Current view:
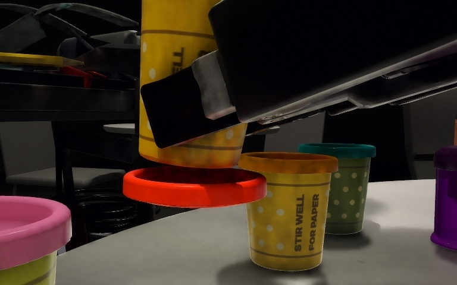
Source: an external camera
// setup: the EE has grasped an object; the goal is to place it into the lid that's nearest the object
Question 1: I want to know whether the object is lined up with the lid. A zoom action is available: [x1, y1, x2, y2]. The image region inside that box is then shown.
[70, 0, 350, 280]
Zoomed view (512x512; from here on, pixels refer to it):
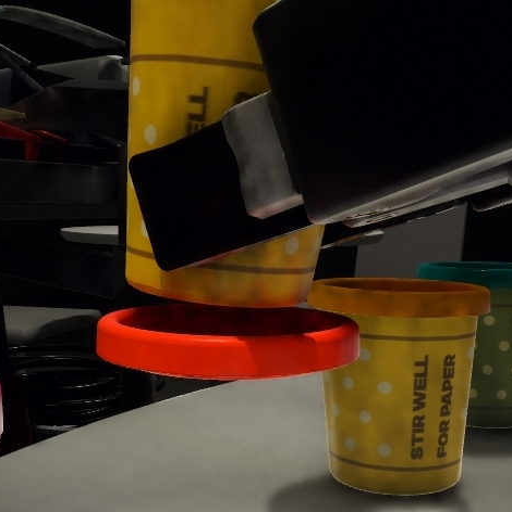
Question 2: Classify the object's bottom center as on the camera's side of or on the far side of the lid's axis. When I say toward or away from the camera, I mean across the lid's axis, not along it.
far side
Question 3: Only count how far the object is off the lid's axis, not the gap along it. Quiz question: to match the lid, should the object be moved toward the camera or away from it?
Toward it
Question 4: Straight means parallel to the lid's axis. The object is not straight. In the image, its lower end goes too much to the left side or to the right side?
left
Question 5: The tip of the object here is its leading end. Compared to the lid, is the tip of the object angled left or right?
Left.
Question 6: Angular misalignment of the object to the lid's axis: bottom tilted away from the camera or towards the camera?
away
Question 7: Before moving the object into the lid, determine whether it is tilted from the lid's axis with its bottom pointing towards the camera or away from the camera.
away
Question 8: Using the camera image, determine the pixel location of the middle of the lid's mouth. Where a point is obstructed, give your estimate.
[230, 319]
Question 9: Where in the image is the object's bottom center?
[217, 292]
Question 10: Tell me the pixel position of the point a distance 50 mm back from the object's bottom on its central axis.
[246, 45]
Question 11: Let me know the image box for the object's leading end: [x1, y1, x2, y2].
[125, 277, 306, 311]
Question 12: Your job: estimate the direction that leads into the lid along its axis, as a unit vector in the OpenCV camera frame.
[-0.01, 1.00, 0.07]
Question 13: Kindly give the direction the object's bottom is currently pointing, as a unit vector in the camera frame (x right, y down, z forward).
[-0.13, 0.99, 0.10]
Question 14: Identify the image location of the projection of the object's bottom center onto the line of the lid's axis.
[230, 296]
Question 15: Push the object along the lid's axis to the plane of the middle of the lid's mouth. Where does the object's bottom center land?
[216, 315]
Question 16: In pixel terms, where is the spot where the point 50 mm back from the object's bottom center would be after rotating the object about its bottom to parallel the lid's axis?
[218, 44]
